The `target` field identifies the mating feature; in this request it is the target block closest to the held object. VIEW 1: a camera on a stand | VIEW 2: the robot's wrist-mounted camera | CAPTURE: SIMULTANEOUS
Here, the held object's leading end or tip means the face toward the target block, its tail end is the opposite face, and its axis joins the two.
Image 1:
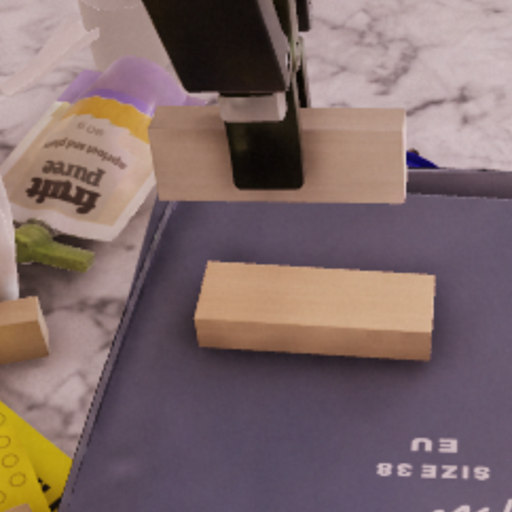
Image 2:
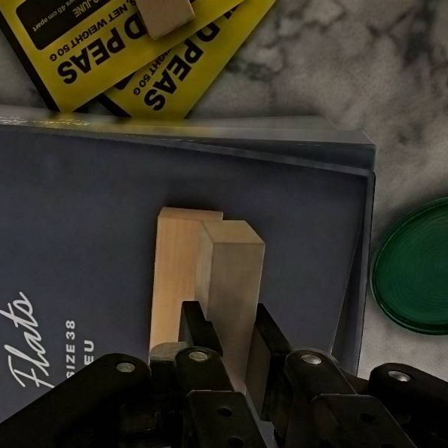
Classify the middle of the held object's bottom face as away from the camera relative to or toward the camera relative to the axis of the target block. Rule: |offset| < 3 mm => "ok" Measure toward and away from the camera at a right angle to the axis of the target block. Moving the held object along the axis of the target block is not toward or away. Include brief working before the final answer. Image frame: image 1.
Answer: Image 1: leading end at (284, 190), target block at (317, 295)
Image 2: leading end at (212, 324), target block at (181, 304)
Let g be the gap along the axis, d the offset away from image 1's camera, and s the offset to the right in image 1
s ≈ -8.1 mm
In image 1 it looks 33.3 mm out along the axis: 0.66 g + 0.75 d + 0.01 s = 33.3
In image 2 it looks 12.1 mm across the axis (right is positive): 0.96 d + 0.28 s = 12.1
Solving: g = 33.6 mm, d = 15.0 mm
Final answer: Away
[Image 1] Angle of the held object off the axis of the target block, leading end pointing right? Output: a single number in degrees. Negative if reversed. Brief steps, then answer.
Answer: Leading end at (284, 190)
10 mm back along its center line: (281, 162)
If it were straight, that would be at (282, 166)
The difference has a component of 0.5 px left
At about 3.31 px/mm, that's 0.5 / 3.31 = 0.2 mm
Its tail end leans asin(0.2 / 10) = 1° that way, so its leading end points right
Final answer: 1
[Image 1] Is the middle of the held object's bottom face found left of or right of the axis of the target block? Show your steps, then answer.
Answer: Leading end at (284, 190), target block at (317, 295)
Gap along the axis ≈ 33.5 mm
Pushed straight on, it lands at (289, 263)
Its miss has a component of 25.0 px left
Scale that way ≈ 3.08 px/mm
Offset = 25.0 / 3.08 = 8.1 mm
Final answer: Left
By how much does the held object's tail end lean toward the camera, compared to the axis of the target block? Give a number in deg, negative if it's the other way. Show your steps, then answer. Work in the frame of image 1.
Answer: Leading end at (284, 190)
10 mm back along its center line: (281, 162)
If it were straight, that would be at (282, 166)
The difference has a component of 4.5 px away from the camera
At about 2.22 px/mm, that's 4.5 / 2.22 = 2.0 mm
Its tail end leans asin(2.0 / 10) = 12° that way, so its leading end points toward the camera
Final answer: -12
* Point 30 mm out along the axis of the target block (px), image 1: (313, 230)
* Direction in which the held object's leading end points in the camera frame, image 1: [0.00, 0.80, 0.60]
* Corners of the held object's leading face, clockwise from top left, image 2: (200, 219), (245, 220), (223, 413), (184, 412)
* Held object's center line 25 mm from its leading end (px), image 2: (226, 360)
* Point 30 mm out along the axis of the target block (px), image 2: (173, 340)
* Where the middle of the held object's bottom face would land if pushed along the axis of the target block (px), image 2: (216, 285)
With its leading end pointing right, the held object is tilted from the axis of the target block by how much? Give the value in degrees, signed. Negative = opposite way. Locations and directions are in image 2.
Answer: -11
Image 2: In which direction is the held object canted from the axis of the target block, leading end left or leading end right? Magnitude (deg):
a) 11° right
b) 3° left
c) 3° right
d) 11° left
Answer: d
